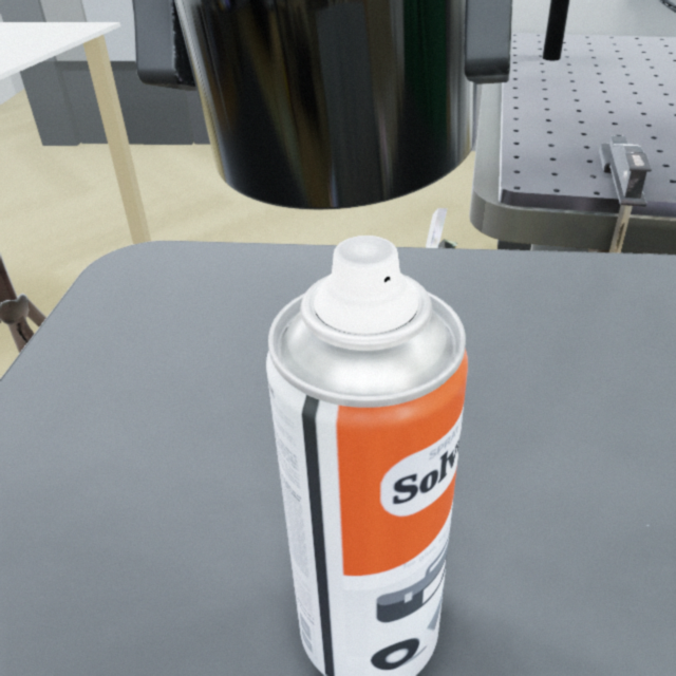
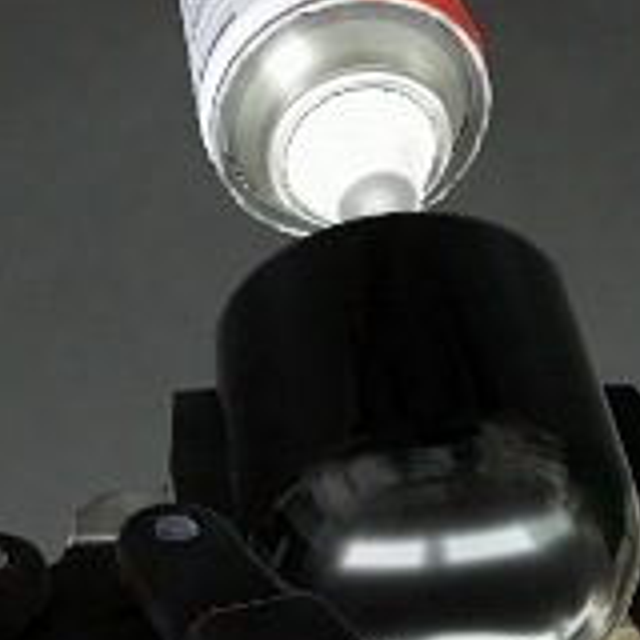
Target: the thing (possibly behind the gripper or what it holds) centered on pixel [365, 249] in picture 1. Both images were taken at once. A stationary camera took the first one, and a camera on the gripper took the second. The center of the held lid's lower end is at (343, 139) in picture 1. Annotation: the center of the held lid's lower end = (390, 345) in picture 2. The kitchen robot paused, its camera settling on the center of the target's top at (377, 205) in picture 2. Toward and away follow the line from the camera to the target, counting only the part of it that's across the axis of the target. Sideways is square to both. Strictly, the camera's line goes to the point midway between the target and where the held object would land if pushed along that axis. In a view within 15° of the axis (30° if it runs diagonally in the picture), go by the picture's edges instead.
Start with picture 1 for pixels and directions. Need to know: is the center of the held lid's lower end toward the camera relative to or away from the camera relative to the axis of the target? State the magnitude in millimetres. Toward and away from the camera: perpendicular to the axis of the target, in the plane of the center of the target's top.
toward, 4.2 mm
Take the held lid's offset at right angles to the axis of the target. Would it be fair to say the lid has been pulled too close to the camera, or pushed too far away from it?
pulled
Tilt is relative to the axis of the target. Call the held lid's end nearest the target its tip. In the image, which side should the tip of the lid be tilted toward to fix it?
Left
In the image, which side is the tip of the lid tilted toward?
Right
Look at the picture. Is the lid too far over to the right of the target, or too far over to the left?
left
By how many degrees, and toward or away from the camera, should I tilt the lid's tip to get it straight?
5 degrees, toward the camera.
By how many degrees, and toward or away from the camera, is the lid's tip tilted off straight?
5 degrees, away from the camera.
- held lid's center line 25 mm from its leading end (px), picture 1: (328, 9)
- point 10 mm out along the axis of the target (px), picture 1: (365, 211)
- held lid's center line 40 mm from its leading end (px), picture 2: (434, 582)
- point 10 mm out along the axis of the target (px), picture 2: (390, 242)
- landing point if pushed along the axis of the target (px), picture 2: (354, 231)
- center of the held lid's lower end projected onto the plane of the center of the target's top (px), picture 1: (347, 259)
